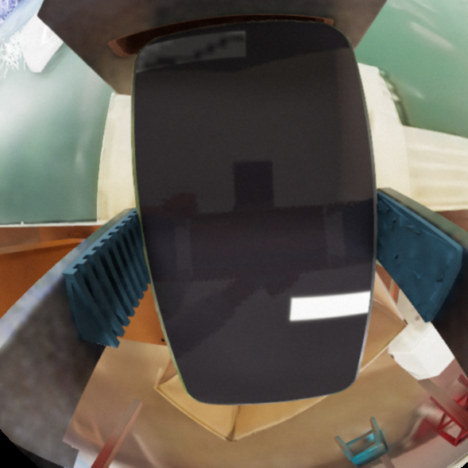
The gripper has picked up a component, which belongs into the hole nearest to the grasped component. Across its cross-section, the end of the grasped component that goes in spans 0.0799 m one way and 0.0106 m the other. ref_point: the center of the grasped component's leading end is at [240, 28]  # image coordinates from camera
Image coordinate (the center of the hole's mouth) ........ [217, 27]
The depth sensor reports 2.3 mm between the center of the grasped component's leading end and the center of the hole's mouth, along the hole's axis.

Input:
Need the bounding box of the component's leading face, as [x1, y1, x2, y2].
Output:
[151, 18, 330, 48]

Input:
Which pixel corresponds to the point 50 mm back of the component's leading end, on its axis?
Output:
[253, 154]

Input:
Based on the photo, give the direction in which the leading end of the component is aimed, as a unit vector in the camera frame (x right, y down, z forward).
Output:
[-0.09, -0.99, -0.12]

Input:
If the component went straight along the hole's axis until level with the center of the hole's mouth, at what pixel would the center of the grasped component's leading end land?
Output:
[240, 24]

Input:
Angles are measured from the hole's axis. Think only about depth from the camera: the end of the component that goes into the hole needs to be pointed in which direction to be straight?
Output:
Away from the camera

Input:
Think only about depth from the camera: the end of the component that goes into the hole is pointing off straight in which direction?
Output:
Toward the camera

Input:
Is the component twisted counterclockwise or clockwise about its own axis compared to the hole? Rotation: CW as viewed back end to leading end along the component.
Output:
Counterclockwise

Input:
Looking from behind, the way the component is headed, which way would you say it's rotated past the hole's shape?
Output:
Counterclockwise.

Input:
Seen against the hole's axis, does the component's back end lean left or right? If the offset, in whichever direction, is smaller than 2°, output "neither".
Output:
neither

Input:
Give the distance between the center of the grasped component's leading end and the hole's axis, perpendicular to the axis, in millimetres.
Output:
8.5 mm
